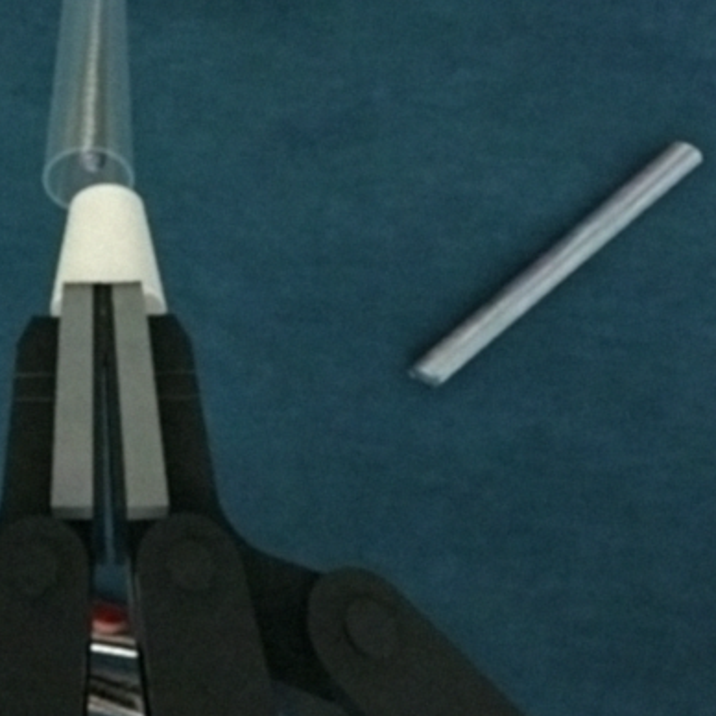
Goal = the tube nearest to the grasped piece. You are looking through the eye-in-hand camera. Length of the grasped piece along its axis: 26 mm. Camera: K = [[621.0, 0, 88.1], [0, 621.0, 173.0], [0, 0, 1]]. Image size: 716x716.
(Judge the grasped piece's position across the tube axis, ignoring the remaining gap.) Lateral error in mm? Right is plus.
4.0 mm

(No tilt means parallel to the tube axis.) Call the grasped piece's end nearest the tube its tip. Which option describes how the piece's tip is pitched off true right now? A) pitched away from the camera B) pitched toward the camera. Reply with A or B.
B

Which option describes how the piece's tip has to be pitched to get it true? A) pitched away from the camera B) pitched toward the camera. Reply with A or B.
A

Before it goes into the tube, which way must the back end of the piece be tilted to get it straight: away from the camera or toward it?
The back end must be tilted 4° toward the camera.

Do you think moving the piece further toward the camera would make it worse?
Yes
